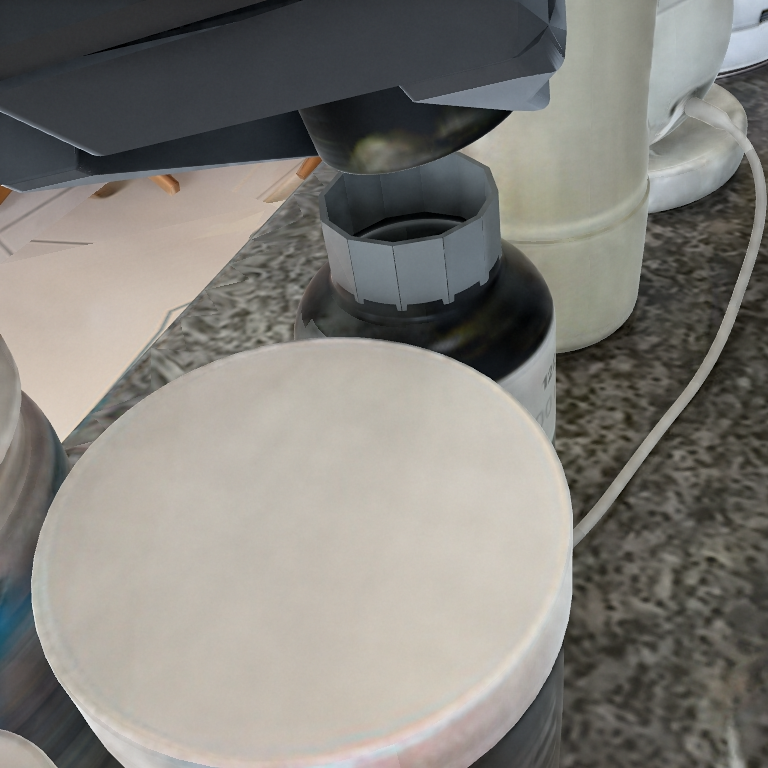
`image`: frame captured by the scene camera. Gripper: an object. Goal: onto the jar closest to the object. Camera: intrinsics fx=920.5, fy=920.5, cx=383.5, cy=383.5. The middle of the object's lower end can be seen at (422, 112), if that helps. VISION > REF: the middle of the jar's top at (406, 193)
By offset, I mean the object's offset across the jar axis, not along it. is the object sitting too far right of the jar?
yes

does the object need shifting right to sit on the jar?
no

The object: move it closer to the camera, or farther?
Farther

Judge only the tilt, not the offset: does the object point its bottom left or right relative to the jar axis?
right

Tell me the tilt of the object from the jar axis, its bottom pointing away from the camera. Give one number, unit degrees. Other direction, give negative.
-2

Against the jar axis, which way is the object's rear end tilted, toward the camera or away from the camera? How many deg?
2° away
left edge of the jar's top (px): (316, 205)
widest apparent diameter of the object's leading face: 226 px
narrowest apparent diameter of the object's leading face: 96 px
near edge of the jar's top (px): (411, 244)
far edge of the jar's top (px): (401, 149)
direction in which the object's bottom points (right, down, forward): [0.35, 0.70, 0.62]
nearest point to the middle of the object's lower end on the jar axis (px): (395, 111)
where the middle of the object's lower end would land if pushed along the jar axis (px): (431, 195)
